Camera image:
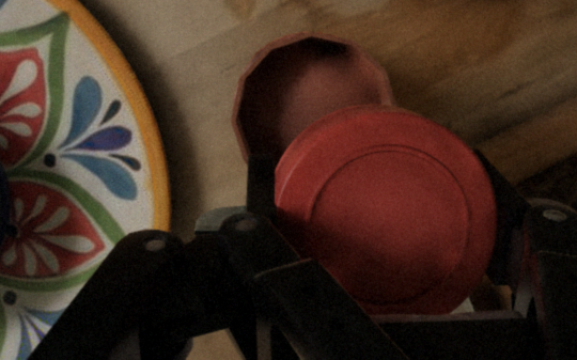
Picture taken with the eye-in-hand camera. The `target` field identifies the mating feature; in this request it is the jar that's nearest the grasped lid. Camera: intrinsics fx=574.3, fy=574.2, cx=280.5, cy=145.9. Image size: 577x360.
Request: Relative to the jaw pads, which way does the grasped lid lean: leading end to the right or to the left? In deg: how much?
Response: right, 1°

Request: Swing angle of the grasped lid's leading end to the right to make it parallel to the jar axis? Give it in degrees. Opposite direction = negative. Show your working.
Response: Leading end at (371, 208)
20 mm back along its center line: (387, 227)
If it were straight, that would be at (386, 229)
The difference has a component of 1.6 px to the right
At about 4.2 px/mm, that's 1.6 / 4.2 = 0.4 mm
Its rear end leans asin(0.4 / 20) = 1° that way, so its leading end points to the left
So: 1

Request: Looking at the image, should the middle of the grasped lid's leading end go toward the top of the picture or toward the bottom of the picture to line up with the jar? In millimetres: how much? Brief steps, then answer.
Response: Leading end at (371, 208), jar at (314, 116)
Gap along the axis ≈ 19.4 mm
Pushed straight on, it lands at (359, 192)
Its miss has a component of 75.3 px toward the bottom of the picture
Scale that way ≈ 3.27 px/mm
Offset = 75.3 / 3.27 = 23.0 mm
So: up, 23.0 mm

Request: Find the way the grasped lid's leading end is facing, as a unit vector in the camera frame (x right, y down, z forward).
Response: [-0.04, -0.12, 0.99]
